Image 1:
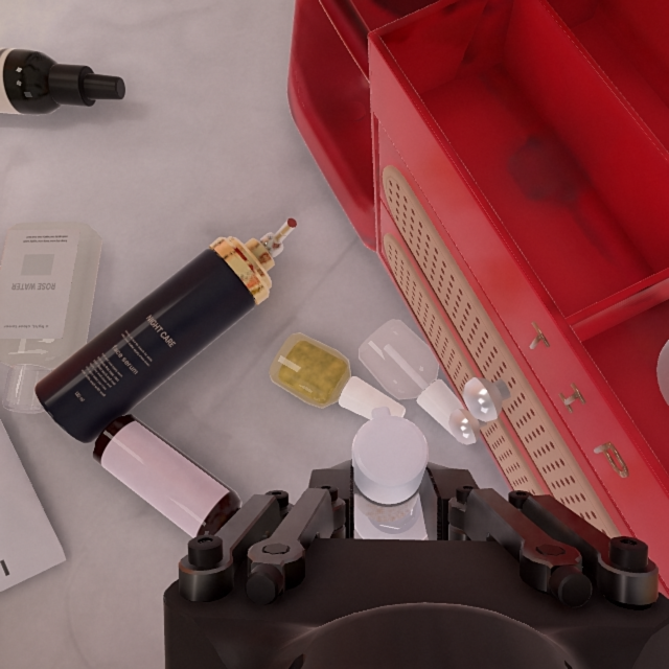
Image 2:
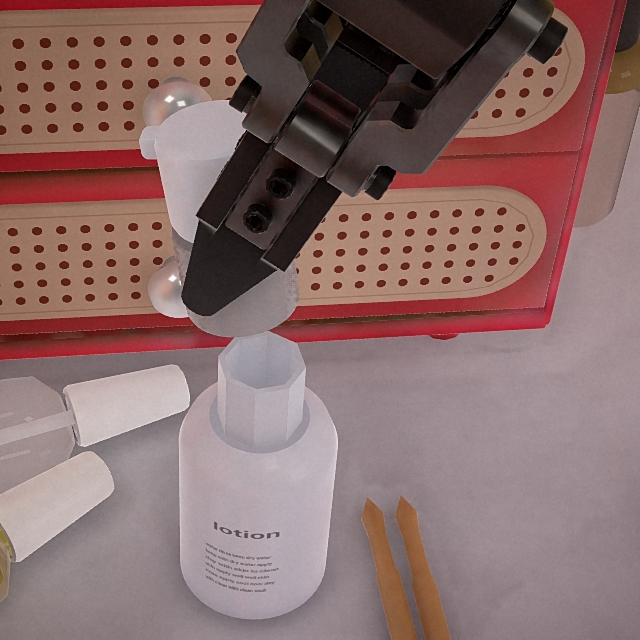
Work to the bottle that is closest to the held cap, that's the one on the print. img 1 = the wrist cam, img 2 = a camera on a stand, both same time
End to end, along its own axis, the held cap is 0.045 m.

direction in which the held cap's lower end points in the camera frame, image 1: [0.03, 0.49, 0.87]
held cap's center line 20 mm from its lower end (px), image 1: [386, 472]
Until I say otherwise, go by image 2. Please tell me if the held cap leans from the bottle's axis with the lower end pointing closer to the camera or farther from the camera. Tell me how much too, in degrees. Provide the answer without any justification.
6° closer
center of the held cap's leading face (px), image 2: [243, 303]
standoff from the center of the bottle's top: 20.3 mm
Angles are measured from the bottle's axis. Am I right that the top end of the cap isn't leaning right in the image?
Yes
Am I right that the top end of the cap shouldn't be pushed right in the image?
No
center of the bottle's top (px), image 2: [262, 361]
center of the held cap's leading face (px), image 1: [384, 488]
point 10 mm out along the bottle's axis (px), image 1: [393, 500]
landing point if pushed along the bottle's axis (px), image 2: [241, 367]
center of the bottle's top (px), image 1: [393, 502]
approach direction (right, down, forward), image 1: [0.08, 0.31, 0.95]
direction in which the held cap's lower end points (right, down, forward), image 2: [0.11, 0.78, 0.62]
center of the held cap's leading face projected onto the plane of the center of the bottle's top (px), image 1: [384, 492]
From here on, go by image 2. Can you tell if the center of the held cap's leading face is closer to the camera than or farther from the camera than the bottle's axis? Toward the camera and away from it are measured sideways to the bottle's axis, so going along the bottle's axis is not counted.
closer
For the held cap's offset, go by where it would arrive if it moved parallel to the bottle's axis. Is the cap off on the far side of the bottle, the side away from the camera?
No
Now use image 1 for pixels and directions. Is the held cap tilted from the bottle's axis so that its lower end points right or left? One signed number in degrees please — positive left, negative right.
+3
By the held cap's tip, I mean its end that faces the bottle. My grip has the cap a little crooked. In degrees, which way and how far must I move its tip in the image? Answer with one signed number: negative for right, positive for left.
-3°
